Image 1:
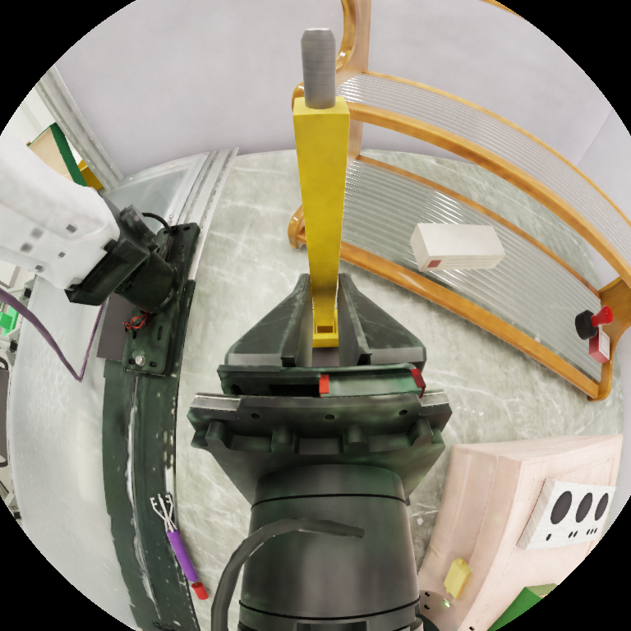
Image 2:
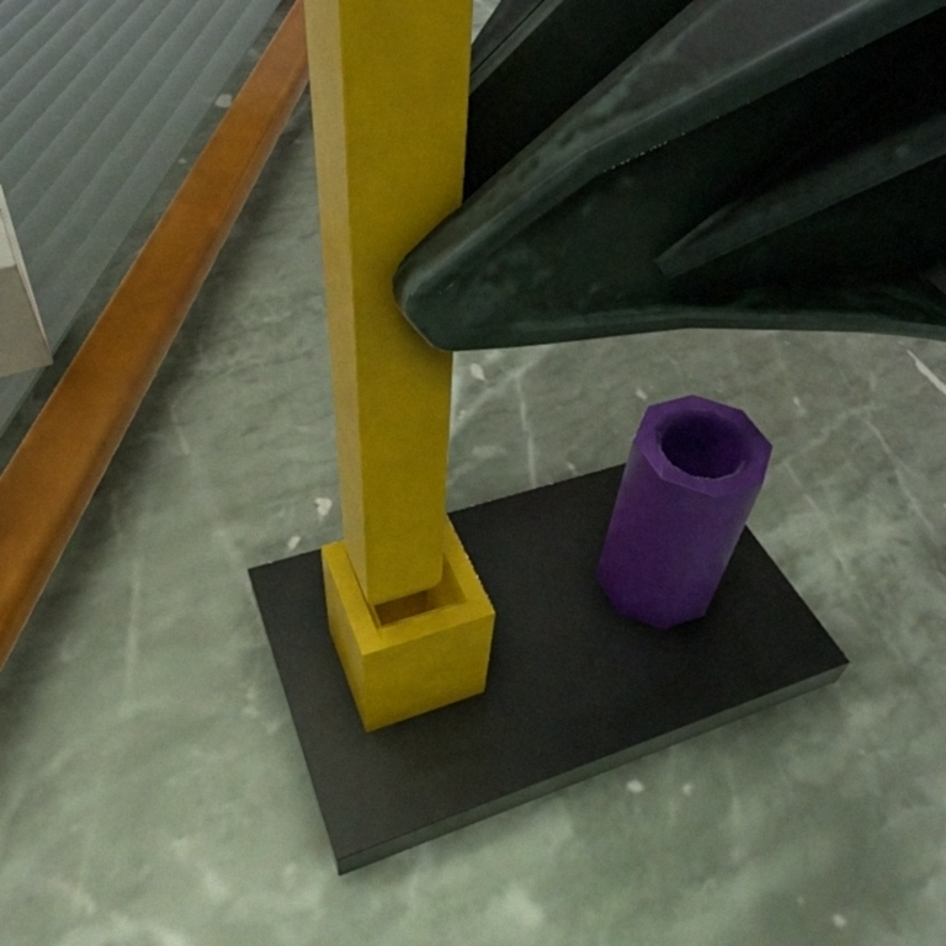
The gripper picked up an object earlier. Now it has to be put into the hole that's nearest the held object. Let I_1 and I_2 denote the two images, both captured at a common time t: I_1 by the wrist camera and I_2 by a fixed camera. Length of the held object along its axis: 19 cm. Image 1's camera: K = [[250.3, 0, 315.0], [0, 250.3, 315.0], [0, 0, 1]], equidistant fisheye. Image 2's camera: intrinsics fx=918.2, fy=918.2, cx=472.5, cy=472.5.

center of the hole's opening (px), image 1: (325, 323)
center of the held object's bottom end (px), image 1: (324, 318)
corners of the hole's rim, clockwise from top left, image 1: (314, 314), (334, 314), (335, 333), (315, 333)
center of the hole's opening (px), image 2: (406, 578)
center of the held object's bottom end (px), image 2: (392, 571)
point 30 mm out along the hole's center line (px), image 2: (407, 473)
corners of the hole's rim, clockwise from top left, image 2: (349, 556), (432, 533), (464, 600), (378, 627)
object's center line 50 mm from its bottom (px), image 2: (390, 368)
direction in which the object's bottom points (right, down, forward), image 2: [-0.06, 0.67, 0.74]
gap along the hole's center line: 4.3 mm
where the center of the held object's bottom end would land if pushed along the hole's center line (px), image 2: (392, 585)
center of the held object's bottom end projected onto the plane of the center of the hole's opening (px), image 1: (324, 320)
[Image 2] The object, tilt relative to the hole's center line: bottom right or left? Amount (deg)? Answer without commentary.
0°
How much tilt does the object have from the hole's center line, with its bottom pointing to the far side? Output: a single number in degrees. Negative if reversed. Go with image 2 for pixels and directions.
0
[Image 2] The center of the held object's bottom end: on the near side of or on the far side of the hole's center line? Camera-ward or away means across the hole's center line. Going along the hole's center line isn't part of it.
near side
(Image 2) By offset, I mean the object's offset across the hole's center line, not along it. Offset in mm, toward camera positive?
1.5 mm
